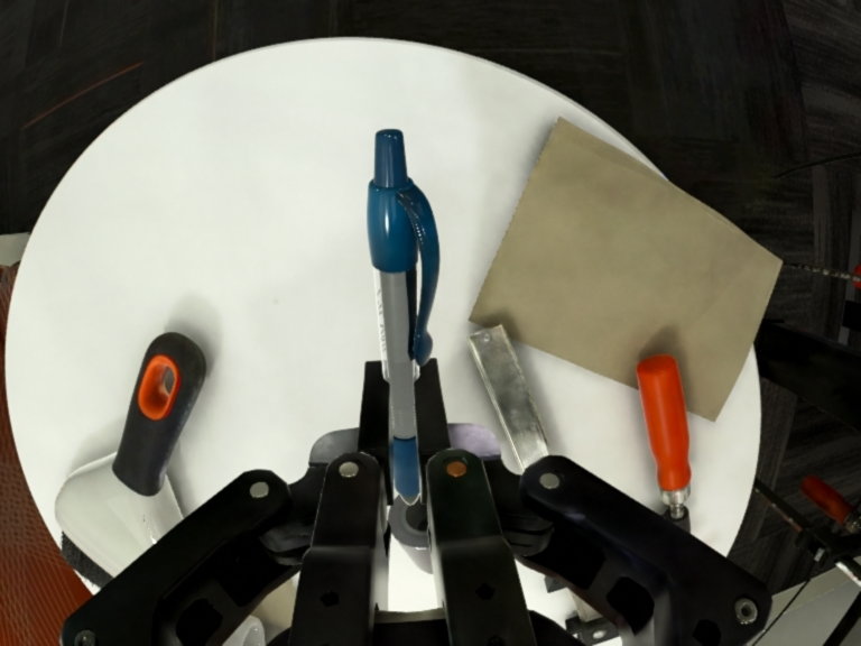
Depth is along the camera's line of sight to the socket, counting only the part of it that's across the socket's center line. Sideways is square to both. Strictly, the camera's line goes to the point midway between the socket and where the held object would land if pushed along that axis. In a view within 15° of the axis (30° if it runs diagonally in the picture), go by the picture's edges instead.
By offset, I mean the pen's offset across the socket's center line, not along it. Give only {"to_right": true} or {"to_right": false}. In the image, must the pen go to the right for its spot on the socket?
{"to_right": true}
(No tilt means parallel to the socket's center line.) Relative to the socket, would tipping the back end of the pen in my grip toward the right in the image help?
No
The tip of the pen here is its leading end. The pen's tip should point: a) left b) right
b
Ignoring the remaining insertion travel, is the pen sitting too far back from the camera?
Yes.
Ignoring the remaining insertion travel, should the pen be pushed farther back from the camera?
No.
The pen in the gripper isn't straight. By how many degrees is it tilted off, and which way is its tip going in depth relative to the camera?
10°, tip away from the camera
